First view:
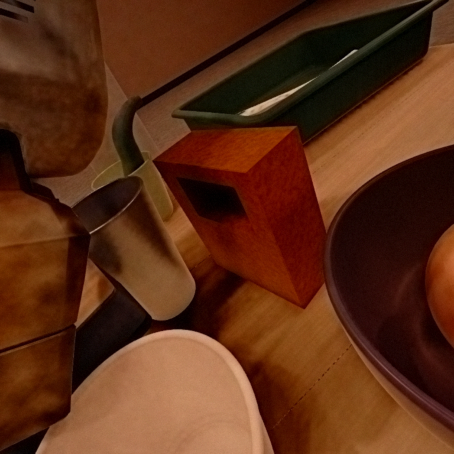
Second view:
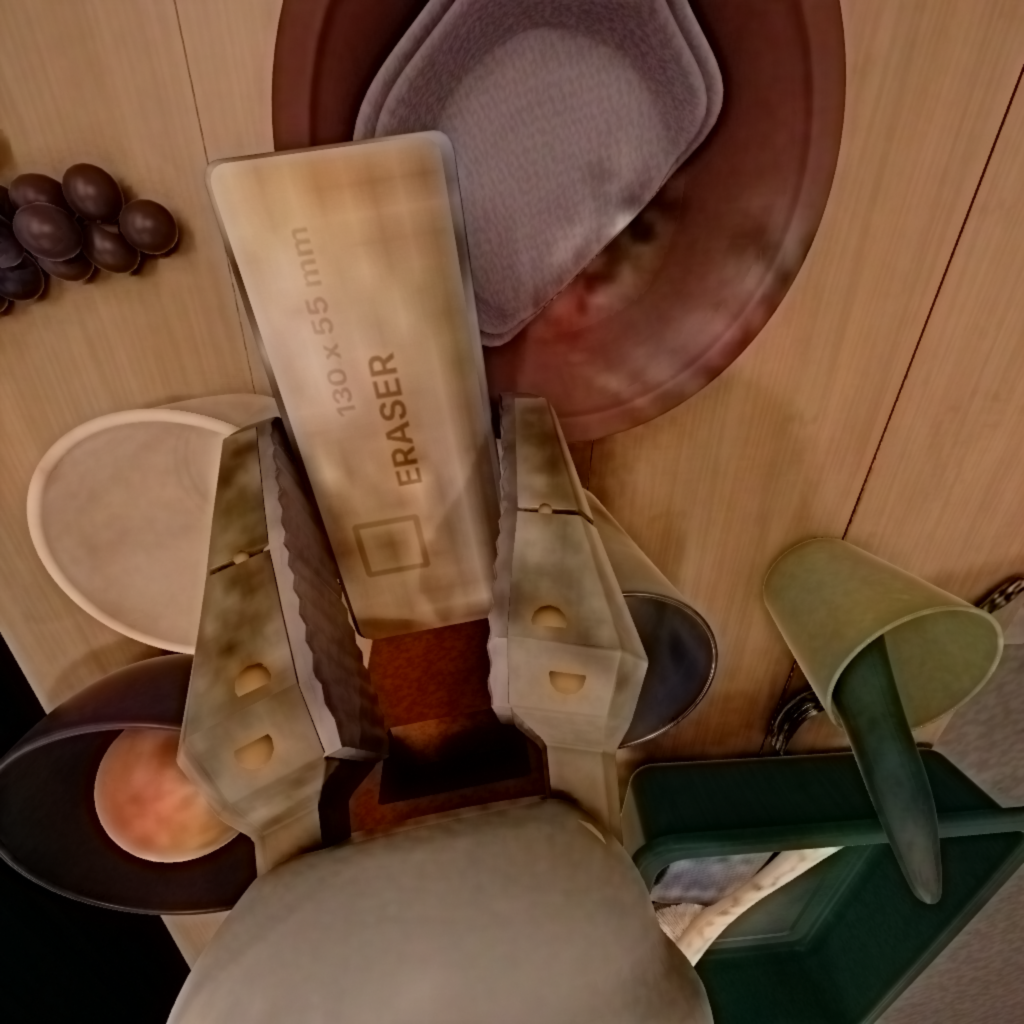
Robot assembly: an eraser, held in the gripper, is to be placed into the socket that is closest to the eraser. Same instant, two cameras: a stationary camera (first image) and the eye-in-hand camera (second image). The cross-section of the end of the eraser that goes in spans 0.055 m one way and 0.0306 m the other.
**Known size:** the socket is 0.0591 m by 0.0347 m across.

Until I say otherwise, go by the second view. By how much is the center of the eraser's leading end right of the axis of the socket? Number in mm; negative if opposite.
11.4
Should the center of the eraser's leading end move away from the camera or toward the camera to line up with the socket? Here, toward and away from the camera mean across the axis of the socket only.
toward
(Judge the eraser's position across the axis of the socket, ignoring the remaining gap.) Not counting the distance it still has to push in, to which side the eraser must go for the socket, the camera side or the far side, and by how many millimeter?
To the camera side, 2.3 mm.
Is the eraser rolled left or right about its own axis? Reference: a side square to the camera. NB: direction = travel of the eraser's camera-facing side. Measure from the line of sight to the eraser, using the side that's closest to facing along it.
left
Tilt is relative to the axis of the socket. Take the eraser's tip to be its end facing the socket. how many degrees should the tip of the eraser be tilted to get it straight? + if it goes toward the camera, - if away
-4.8°
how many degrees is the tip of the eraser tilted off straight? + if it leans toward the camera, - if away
+4.8°
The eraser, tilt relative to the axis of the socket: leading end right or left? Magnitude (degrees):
left, 1.7 degrees
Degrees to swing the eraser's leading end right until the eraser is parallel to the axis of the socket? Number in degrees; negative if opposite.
1.7
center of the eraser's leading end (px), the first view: x=119, y=285
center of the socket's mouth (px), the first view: x=213, y=204
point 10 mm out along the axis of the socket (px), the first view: x=202, y=214
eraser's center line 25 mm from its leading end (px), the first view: x=83, y=321
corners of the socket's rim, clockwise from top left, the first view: x=175, y=176, x=234, y=187, x=256, y=235, x=198, y=215
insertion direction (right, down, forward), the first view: [0.66, -0.65, 0.38]
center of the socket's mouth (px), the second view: x=454, y=750
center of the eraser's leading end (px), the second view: x=443, y=601
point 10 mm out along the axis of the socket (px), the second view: x=449, y=734
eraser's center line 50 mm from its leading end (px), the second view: x=411, y=467
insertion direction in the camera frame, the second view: [0.15, 0.87, 0.48]
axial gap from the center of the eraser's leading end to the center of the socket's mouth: 71.6 mm
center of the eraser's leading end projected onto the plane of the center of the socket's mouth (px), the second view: x=479, y=735
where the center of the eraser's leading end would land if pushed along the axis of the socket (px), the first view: x=206, y=206
